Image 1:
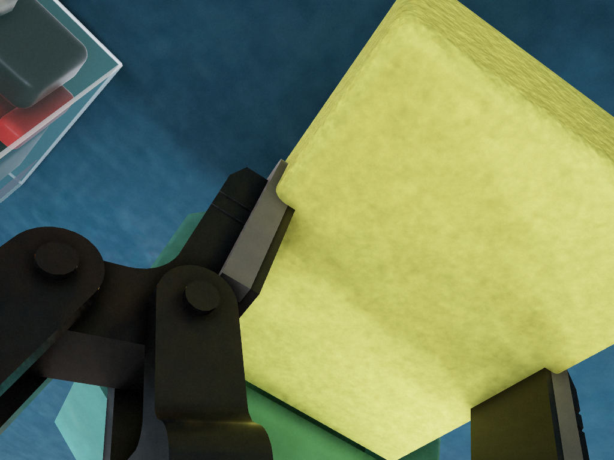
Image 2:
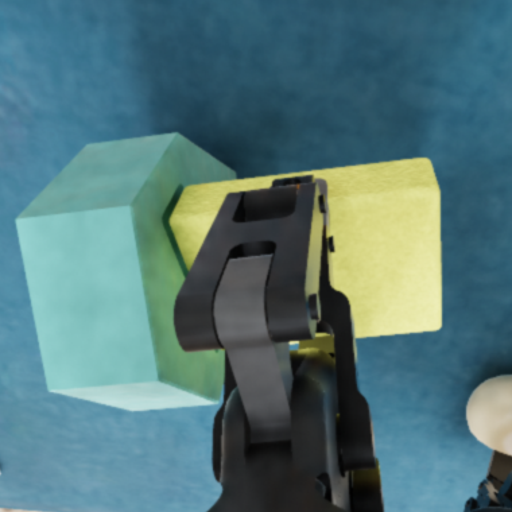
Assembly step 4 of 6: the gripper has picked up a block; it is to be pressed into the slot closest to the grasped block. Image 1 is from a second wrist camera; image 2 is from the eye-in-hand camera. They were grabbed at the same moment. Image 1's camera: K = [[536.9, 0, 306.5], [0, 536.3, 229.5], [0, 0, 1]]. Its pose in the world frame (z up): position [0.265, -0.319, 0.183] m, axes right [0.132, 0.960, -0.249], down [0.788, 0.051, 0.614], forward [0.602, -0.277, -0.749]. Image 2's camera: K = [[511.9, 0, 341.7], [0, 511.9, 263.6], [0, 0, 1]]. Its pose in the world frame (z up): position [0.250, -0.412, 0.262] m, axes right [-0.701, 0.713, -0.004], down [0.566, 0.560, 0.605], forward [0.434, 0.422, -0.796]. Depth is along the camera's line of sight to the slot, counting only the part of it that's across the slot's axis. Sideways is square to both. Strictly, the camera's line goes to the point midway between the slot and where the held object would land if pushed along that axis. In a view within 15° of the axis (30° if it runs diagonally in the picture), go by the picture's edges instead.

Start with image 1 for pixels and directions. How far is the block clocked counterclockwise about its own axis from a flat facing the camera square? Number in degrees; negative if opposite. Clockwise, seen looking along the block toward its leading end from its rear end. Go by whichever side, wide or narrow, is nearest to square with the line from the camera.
24.8
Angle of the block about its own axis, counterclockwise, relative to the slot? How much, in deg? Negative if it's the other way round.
0.2
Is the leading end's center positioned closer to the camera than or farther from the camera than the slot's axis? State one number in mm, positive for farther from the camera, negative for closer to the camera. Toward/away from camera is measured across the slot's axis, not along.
-2
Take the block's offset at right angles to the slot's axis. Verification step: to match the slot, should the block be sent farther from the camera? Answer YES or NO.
YES
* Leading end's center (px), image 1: x=297, y=366
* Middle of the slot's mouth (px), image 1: x=300, y=365
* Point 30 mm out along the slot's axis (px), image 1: x=356, y=314
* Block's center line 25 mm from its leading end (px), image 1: x=345, y=324
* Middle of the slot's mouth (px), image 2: x=199, y=272
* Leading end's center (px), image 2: x=201, y=272
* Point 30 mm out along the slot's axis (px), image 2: x=269, y=265
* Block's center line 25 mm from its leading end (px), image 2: x=260, y=266
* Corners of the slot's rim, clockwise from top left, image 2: x=181, y=180, x=228, y=311, x=217, y=356, x=160, y=218
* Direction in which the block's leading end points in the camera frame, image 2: [-0.99, 0.10, 0.07]
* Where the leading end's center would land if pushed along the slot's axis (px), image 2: x=197, y=273
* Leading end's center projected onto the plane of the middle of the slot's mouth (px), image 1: x=294, y=369
